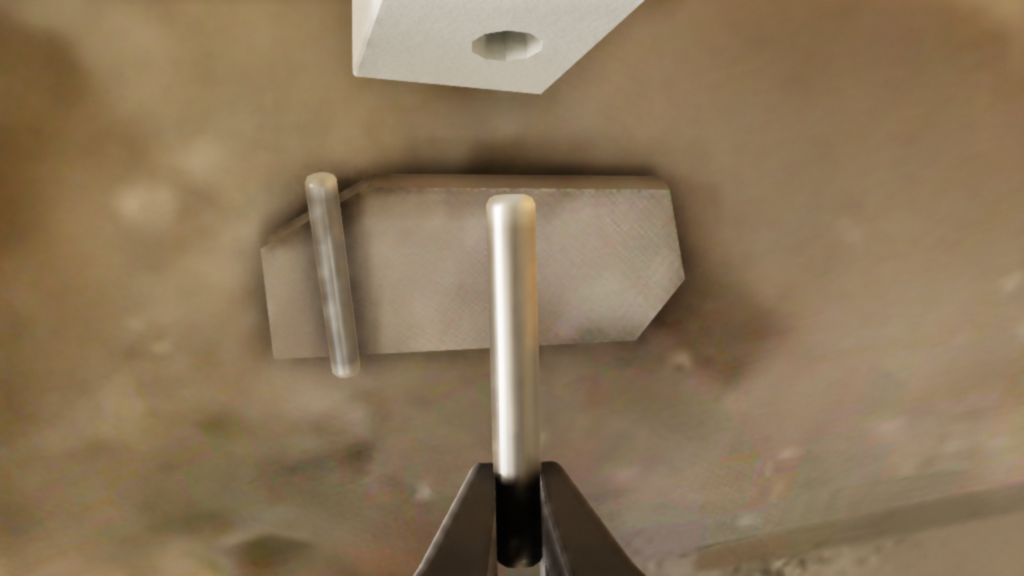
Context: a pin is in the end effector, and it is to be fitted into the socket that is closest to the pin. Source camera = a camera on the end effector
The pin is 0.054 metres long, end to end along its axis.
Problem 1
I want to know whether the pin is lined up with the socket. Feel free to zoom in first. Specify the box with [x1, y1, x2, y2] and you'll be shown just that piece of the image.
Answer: [110, 0, 680, 570]
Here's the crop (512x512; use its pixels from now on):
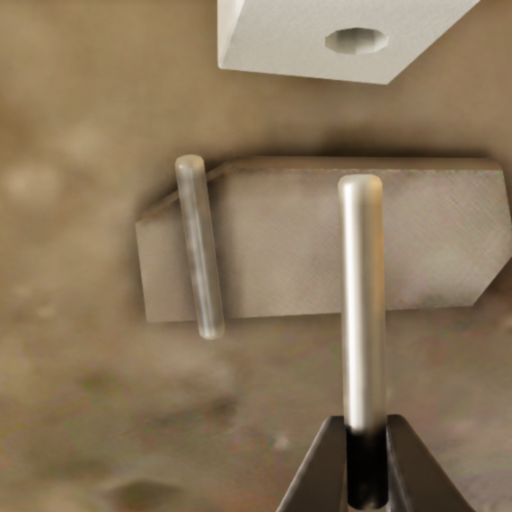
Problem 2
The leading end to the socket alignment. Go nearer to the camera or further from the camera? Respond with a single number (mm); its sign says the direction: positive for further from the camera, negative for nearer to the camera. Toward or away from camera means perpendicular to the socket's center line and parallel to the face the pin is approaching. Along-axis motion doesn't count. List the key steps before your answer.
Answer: Leading end at (359, 175), socket at (356, 41)
Gap along the axis ≈ 22.8 mm
Pushed straight in, it lands at (356, 37)
Its miss has a component of 4.6 px nearer to the camera
Scale that way ≈ 2.5 px/mm
Offset = 4.6 / 2.5 = 1.8 mm
Answer: 1.8
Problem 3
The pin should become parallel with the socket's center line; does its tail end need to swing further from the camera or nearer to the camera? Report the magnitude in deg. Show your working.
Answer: Leading end at (359, 175)
50 mm back along its center line: (367, 480)
If it were straight, that would be at (367, 495)
The difference has a component of 11.5 px further from the camera
At about 1.75 px/mm, that's 11.5 / 1.75 = 6.6 mm
Its tail end leans asin(6.6 / 50) = 8° that way, so its leading end points nearer to the camera
Answer: Nearer, 8°
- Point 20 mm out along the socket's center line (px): (359, 160)
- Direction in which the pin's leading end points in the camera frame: [-0.02, -1.00, -0.06]
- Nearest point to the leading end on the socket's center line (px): (359, 177)
